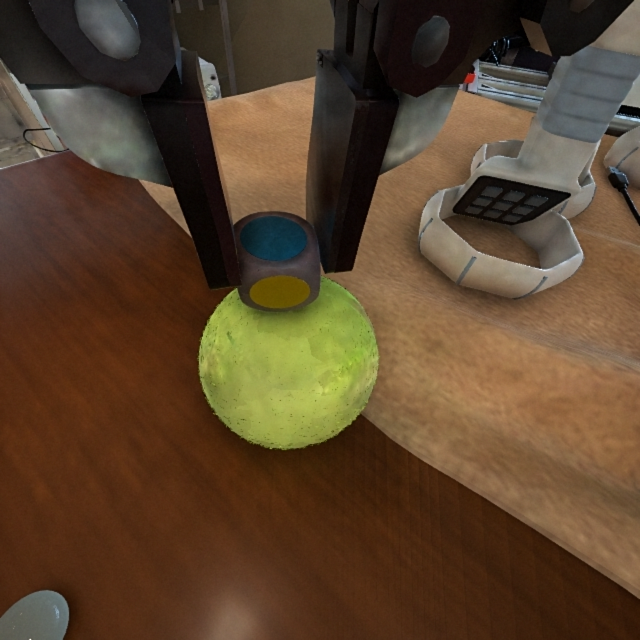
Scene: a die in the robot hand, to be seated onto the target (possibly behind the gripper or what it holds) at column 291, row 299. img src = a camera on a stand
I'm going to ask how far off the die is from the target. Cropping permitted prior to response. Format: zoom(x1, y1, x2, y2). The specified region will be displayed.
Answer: zoom(190, 200, 370, 380)
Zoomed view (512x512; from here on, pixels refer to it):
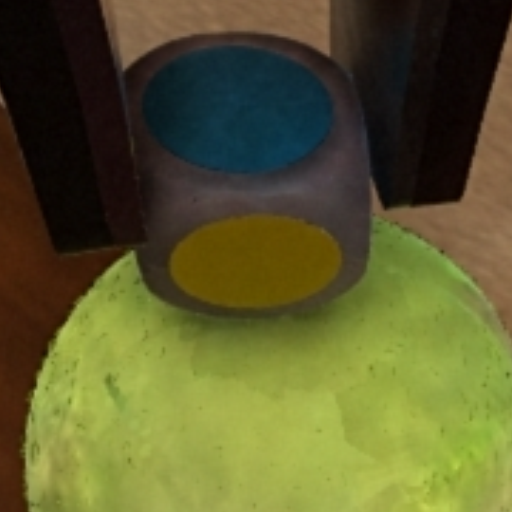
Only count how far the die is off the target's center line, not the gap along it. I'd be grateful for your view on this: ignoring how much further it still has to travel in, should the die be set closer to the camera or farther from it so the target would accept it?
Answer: closer
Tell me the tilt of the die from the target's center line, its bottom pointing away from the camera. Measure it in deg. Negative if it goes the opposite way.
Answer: 8
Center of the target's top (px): (289, 282)
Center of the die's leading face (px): (250, 242)
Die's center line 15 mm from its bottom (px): (247, 138)
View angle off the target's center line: 41°
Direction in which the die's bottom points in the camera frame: [-0.10, 0.49, 0.86]
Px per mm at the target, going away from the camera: 7.4
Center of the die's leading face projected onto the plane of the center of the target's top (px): (251, 263)
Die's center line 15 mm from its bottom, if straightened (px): (244, 121)
